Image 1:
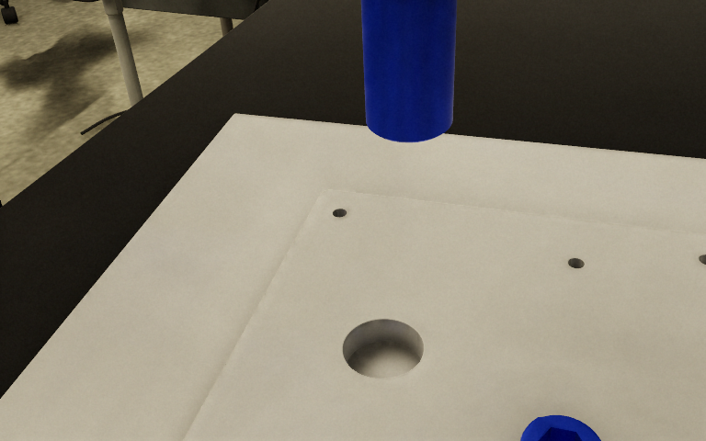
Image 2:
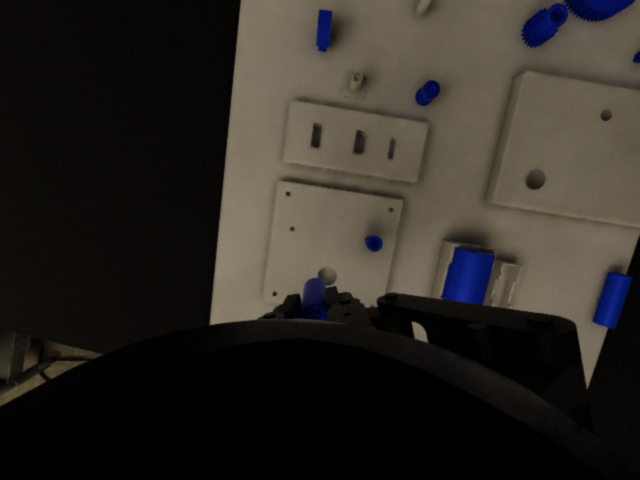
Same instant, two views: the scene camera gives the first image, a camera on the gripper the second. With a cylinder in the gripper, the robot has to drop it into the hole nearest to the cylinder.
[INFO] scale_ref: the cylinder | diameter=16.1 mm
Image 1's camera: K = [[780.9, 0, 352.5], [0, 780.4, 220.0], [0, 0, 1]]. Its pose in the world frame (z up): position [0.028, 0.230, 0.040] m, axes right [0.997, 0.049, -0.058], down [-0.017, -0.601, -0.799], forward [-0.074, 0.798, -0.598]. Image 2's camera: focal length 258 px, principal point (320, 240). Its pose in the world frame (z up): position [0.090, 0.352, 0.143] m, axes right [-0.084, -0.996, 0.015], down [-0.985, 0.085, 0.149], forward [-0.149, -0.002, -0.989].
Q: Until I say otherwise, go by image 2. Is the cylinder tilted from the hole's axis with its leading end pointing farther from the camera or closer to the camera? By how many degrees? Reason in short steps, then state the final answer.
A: If it were straight, the cylinder would be seen about 19° from end-on
It's seen about 19° from end-on
Its tail end leans 19 - 19 = 0°
So: 0°
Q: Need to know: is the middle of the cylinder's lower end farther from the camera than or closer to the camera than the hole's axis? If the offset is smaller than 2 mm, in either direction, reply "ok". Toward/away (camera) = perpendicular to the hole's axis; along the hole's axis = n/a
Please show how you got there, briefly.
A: Image 2: leading end at (315, 288), hole at (327, 276)
Image 1: leading end at (409, 121), hole at (383, 347)
Let g be the gap along the axis, d the offset away from image 2's camera, and s the offset to the right in image 2
s ≈ -10.3 mm
In image 2 it looks 7.4 mm out along the axis: 0.29 g + 0.95 d + 0.07 s = 7.4
In image 1 it looks 41.2 mm out along the axis: 0.69 g + 0.05 d - 0.72 s = 41.2
Solving: g = 49.4 mm, d = -6.5 mm
So: Closer
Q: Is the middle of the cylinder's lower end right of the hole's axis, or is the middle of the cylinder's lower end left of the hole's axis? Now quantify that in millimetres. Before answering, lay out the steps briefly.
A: Leading end at (315, 288), hole at (327, 276)
Gap along the axis ≈ 49.2 mm
Pushed straight in, it lands at (315, 270)
Its miss has a component of 11.5 px left
Scale that way ≈ 1.11 px/mm
Offset = 11.5 / 1.11 = 10.4 mm
So: 10.4 mm left
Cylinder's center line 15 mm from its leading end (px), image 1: (408, 46)
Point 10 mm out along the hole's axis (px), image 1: (381, 313)
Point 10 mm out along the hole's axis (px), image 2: (327, 279)
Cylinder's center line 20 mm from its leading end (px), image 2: (315, 298)
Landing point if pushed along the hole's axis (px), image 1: (412, 313)
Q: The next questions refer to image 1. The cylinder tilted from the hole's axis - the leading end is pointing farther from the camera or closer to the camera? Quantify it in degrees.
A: 0°
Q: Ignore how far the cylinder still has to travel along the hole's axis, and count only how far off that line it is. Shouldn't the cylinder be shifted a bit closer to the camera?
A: Yes
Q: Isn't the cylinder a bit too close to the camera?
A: No
